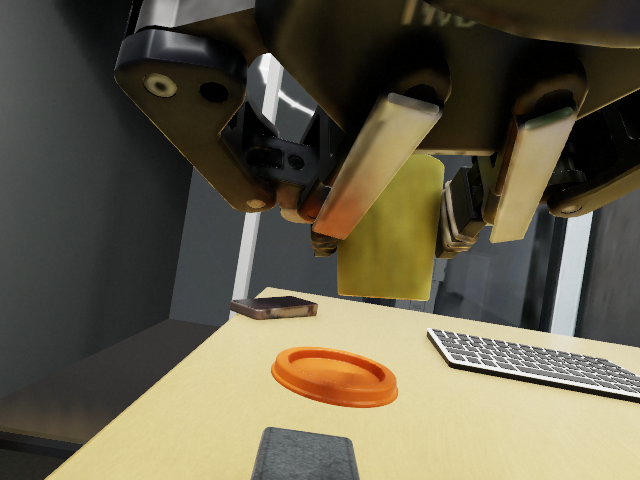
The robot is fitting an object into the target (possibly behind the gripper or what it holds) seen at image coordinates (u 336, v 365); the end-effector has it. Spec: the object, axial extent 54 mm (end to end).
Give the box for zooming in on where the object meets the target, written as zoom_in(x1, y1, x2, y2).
zoom_in(220, 80, 580, 440)
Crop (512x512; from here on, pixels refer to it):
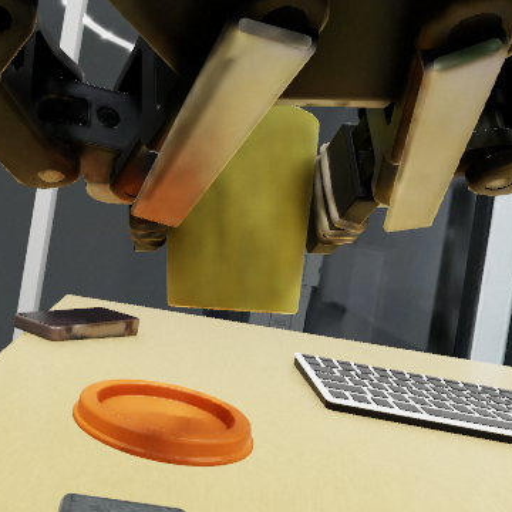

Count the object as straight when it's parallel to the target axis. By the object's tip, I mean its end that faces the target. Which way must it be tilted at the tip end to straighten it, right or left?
left

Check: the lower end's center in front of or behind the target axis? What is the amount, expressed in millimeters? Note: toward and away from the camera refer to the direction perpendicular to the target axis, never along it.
0 mm

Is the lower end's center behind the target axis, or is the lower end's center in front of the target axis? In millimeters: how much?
0 mm

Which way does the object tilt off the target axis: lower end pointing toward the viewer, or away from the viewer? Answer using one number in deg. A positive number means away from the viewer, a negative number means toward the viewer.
-8

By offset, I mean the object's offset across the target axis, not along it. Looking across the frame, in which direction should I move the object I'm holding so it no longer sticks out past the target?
To the left.

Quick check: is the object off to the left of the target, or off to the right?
It's off to the right.
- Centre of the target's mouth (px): x=165, y=405
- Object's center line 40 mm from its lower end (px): x=237, y=172
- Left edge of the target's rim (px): x=98, y=392
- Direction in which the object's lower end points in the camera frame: [-0.07, 0.99, -0.14]
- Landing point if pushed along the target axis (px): x=213, y=416
